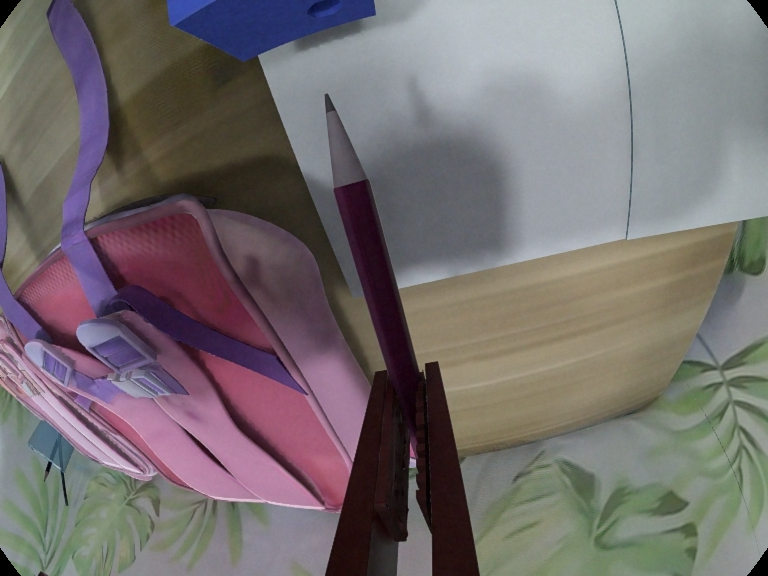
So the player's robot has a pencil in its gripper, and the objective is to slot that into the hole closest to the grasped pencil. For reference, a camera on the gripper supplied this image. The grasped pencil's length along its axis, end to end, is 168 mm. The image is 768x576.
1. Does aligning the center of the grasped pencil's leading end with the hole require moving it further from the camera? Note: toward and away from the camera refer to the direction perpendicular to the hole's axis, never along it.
Yes
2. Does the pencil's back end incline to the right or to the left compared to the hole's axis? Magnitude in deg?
0°
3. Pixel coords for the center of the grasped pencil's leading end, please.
(326, 94)
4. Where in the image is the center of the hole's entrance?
(324, 8)
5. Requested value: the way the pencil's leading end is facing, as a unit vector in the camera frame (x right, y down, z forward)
[-0.25, -0.90, -0.35]
